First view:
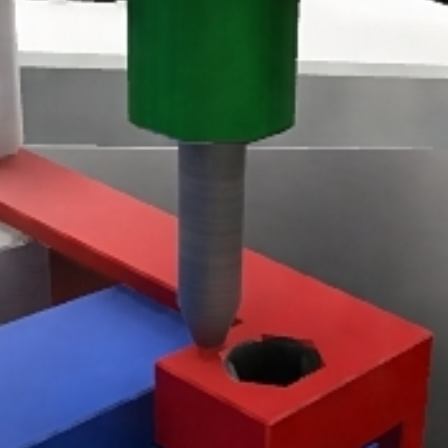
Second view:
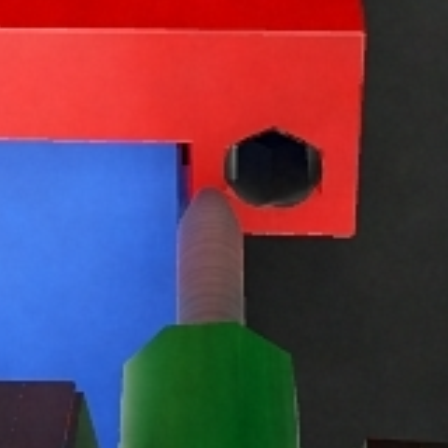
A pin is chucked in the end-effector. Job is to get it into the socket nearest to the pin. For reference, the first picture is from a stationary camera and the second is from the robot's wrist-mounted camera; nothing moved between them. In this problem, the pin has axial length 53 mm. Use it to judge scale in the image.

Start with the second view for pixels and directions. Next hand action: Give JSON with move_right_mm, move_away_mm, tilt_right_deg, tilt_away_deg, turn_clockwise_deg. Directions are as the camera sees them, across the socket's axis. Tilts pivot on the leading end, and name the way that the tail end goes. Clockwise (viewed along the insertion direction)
{"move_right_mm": 6.0, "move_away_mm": -2.7, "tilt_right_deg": -1, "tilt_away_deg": 0, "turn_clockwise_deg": 0}
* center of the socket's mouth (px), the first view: (272, 359)
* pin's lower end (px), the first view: (209, 343)
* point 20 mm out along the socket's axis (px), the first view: (278, 177)
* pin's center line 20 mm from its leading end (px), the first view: (212, 160)
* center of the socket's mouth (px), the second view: (272, 171)
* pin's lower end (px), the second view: (209, 196)
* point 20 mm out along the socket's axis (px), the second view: (277, 316)
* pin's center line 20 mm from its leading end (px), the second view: (210, 344)
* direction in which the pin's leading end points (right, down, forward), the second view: [0.10, -0.51, 0.85]
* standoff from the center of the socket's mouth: 0.6 mm
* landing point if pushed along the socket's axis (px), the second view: (209, 192)
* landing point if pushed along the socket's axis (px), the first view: (209, 348)
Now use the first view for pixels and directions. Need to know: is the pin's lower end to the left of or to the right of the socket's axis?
left
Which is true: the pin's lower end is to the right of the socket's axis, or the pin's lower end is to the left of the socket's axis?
left
